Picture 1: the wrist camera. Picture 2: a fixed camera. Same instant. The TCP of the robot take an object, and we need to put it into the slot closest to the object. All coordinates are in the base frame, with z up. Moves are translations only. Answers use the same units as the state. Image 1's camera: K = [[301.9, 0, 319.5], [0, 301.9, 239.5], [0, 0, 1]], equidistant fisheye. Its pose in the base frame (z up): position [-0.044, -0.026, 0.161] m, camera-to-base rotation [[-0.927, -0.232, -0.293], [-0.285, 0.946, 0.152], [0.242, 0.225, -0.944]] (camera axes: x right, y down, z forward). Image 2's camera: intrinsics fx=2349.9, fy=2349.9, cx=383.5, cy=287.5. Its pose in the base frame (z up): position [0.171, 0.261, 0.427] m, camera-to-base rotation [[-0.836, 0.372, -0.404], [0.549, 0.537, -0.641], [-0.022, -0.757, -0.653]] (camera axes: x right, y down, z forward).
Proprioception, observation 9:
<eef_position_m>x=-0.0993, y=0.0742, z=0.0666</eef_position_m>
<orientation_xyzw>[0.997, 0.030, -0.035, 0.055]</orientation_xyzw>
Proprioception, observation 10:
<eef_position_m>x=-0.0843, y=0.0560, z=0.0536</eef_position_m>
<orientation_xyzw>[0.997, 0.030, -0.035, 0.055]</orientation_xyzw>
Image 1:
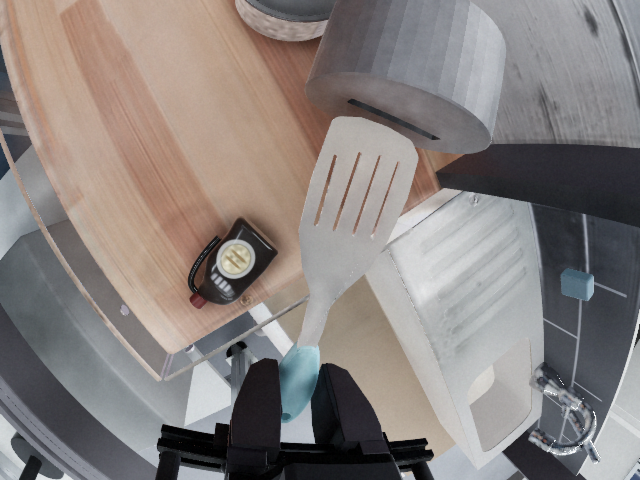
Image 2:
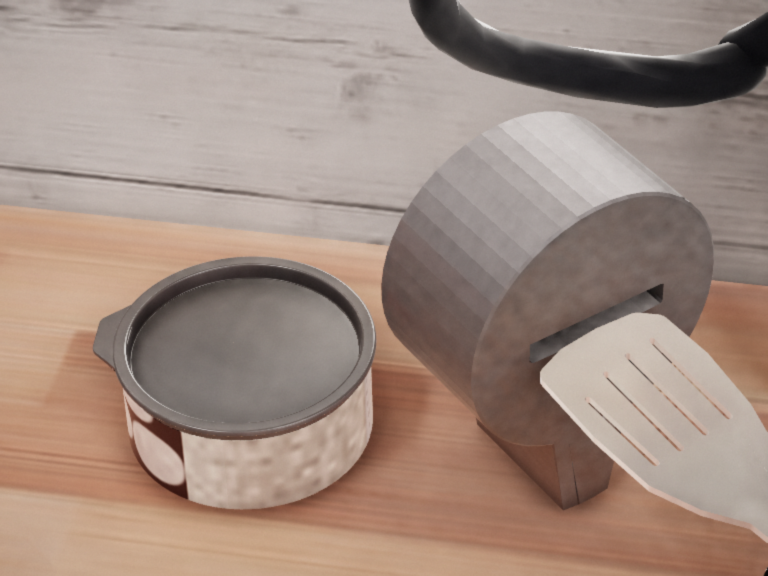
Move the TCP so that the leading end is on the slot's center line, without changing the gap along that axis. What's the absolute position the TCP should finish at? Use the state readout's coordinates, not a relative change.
x=-0.0908, y=0.0560, z=0.0504
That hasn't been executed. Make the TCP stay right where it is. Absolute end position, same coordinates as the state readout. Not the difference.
x=-0.0843, y=0.0560, z=0.0536
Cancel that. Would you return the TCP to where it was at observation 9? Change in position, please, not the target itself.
x=-0.0150, y=0.0182, z=0.0130
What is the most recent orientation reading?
[0.997, 0.030, -0.035, 0.055]
